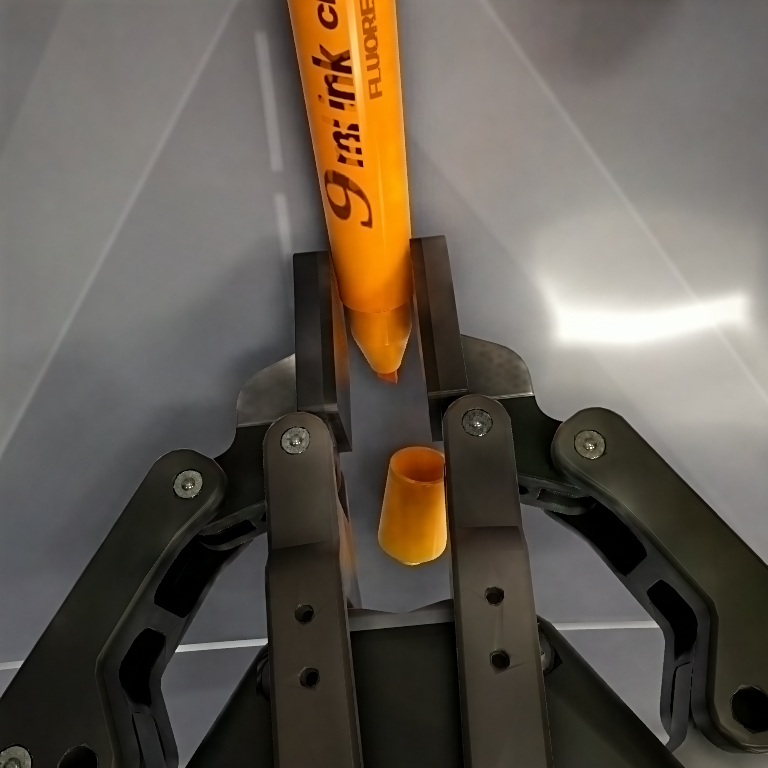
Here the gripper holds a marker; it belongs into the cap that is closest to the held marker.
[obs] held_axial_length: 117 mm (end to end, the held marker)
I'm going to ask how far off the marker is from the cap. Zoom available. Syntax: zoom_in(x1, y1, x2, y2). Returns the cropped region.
zoom_in(260, 300, 530, 570)
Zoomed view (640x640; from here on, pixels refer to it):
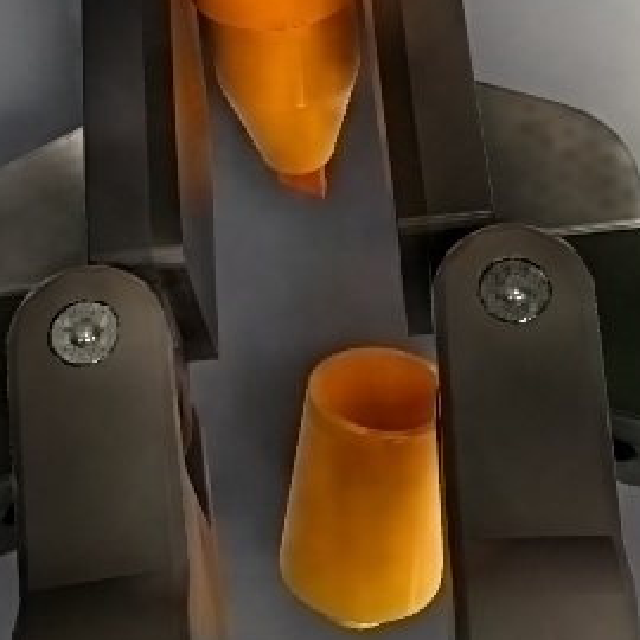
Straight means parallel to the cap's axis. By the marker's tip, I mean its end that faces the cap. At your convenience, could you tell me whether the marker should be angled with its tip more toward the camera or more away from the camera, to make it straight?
Toward
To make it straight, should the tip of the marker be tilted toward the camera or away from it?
The tip should be tilted 11.3° toward the camera.
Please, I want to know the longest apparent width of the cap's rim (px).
130 px
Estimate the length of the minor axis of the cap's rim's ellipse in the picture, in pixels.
77 px
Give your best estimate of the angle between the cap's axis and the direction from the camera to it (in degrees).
53.6°
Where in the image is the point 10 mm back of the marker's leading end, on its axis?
(299, 115)
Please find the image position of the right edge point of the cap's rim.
(448, 398)
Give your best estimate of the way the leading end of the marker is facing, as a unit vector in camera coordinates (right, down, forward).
[0.10, 0.75, 0.65]
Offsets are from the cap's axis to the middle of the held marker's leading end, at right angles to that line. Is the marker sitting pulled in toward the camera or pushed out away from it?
Pushed out away from the camera, 6.2 mm.
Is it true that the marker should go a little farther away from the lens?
No
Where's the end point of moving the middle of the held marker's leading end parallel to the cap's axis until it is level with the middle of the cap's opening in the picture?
(293, 345)
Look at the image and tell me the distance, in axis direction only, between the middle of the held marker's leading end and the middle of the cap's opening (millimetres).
19.5 mm
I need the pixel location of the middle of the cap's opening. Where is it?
(383, 390)
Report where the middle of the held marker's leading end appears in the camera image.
(308, 191)
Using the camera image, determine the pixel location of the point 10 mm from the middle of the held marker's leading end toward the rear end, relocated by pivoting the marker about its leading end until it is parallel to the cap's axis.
(316, 105)
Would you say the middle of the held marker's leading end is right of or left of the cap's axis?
Left
